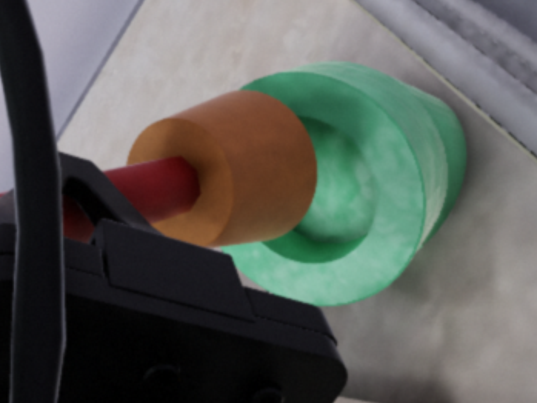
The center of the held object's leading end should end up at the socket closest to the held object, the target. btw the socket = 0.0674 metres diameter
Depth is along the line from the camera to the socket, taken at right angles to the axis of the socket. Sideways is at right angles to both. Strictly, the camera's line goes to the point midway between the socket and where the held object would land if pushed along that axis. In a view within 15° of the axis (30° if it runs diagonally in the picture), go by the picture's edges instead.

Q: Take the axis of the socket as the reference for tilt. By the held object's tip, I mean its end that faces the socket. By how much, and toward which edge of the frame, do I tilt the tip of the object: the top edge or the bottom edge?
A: 7° toward the top edge

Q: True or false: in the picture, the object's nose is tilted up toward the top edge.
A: False

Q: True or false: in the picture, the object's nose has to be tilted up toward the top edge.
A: True

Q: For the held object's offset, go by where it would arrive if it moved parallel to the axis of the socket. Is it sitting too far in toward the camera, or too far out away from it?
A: Too far out away from it

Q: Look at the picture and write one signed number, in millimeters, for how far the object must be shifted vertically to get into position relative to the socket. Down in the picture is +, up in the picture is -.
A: +21.0 mm

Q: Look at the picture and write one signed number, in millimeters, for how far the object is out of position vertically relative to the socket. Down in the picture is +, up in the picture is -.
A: -21.0 mm

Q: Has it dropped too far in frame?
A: No
